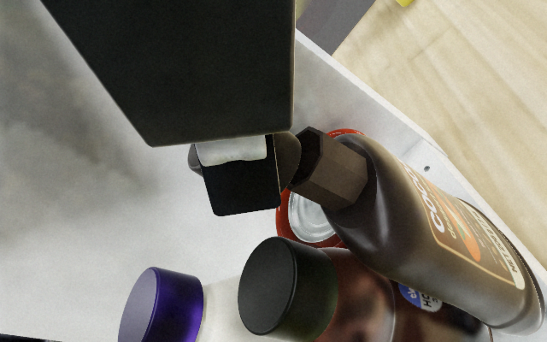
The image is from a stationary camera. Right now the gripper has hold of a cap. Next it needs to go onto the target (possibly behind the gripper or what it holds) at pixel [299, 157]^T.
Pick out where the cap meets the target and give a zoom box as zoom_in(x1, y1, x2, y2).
zoom_in(170, 120, 340, 290)
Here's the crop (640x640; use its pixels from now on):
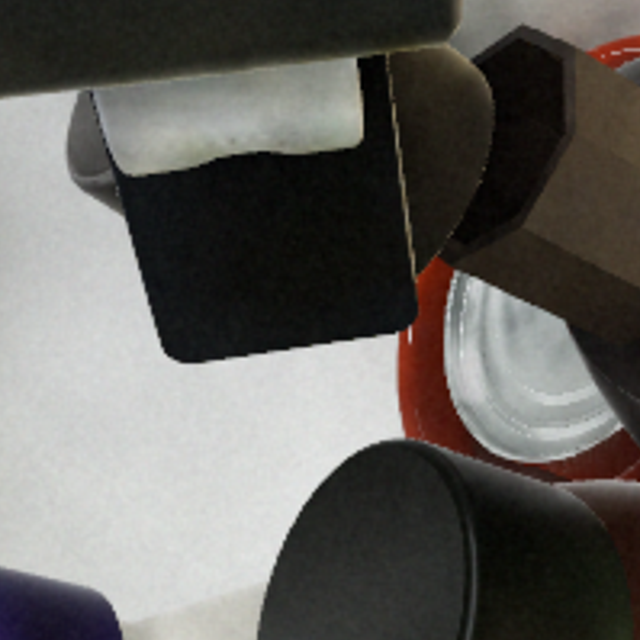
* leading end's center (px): (379, 191)
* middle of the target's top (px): (486, 141)
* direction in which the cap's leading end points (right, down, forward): [0.72, 0.49, 0.50]
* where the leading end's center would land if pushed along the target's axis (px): (427, 215)
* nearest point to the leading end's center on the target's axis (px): (438, 115)
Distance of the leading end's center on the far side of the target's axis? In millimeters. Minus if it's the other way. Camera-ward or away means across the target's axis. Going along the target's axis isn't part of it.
3.3
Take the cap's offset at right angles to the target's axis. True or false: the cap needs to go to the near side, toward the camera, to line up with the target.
True
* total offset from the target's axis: 9.6 mm
